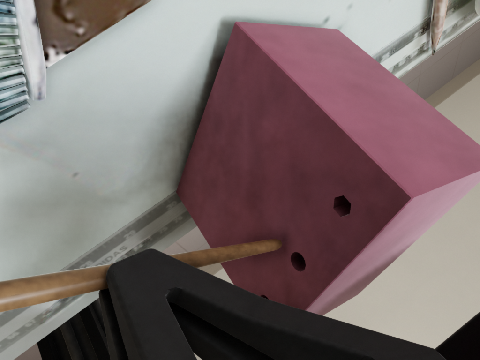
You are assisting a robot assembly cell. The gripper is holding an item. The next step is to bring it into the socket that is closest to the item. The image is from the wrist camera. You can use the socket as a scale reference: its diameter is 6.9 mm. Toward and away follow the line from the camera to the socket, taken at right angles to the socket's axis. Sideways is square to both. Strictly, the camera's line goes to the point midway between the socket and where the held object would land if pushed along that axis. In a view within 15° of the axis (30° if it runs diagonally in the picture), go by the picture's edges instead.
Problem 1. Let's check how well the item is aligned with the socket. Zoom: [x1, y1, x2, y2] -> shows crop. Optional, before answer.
[210, 170, 340, 300]
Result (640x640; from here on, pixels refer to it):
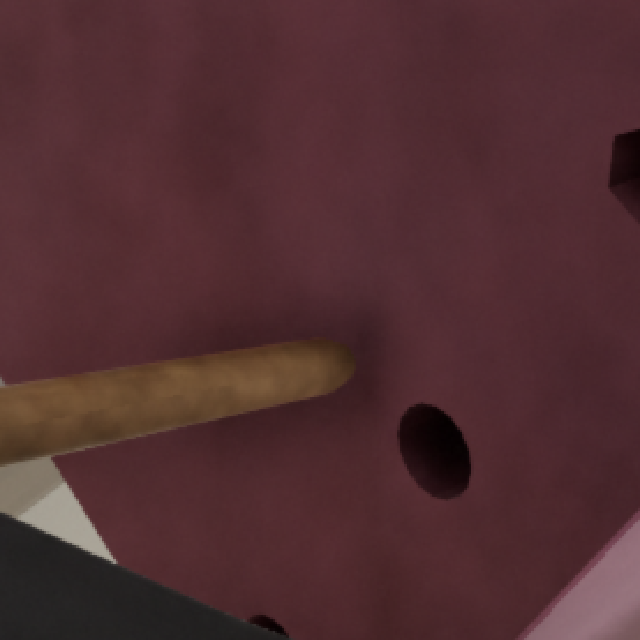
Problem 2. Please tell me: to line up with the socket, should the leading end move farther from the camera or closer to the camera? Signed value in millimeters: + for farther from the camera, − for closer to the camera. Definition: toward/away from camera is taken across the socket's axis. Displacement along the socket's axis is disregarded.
-3.4
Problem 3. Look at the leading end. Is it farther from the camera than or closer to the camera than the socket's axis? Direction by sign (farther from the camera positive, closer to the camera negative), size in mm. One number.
3.4
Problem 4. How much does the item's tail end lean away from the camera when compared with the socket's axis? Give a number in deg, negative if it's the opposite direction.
-7
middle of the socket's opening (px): [434, 451]
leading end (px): [342, 361]
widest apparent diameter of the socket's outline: 101 px
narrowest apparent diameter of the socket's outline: 64 px
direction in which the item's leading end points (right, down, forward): [0.76, -0.02, 0.65]
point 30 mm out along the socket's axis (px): [92, 603]
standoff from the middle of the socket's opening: 1.7 mm
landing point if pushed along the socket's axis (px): [359, 355]
